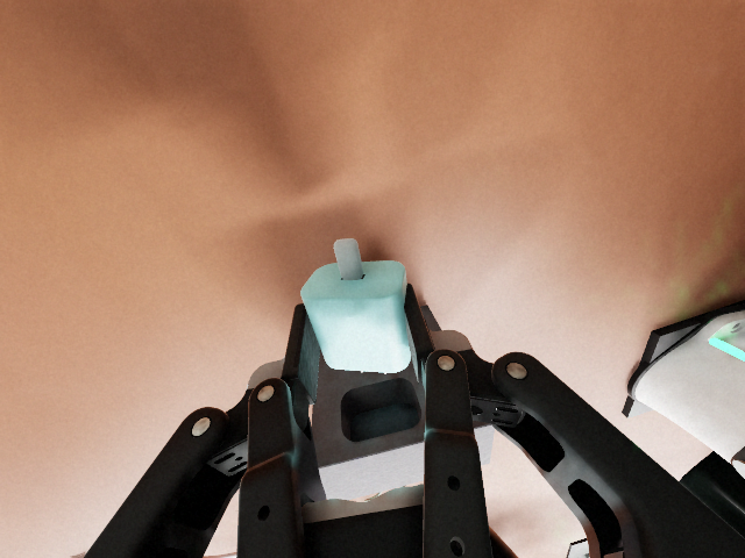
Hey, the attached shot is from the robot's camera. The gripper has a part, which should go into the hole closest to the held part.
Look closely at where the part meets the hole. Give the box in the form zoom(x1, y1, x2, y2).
zoom(210, 220, 510, 520)
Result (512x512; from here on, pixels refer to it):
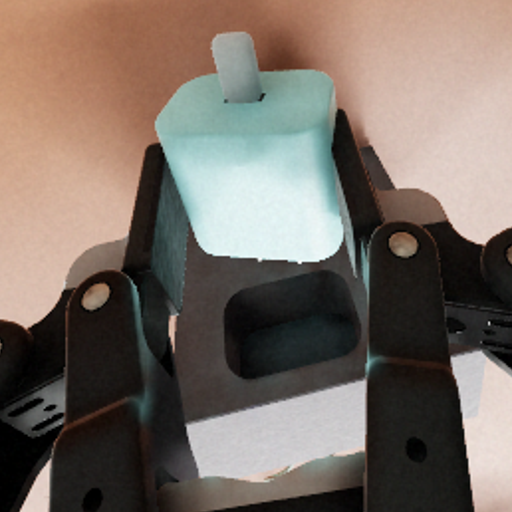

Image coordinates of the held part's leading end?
(281, 254)

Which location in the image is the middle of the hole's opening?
(289, 319)

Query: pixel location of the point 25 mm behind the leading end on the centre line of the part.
(267, 195)

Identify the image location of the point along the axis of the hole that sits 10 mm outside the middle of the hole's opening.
(285, 302)

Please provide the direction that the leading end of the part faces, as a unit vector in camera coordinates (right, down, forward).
[0.16, 0.85, 0.51]

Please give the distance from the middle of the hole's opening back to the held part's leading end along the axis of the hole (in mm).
32.3

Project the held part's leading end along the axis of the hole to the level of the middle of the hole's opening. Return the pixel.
(296, 315)

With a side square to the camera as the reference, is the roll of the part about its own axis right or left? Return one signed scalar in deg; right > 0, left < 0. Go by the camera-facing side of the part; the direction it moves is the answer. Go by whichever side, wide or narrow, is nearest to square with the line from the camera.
-22.3

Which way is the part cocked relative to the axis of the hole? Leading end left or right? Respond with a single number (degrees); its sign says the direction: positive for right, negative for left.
-0.5

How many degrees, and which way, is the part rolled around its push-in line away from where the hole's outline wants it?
20.6° clockwise.

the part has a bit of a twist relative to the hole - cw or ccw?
cw

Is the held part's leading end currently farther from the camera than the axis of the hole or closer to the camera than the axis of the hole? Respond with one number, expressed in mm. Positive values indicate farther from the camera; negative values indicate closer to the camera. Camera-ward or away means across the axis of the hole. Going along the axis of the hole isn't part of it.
0.7

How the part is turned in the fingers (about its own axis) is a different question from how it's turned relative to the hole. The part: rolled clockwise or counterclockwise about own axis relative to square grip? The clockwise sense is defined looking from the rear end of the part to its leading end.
Clockwise
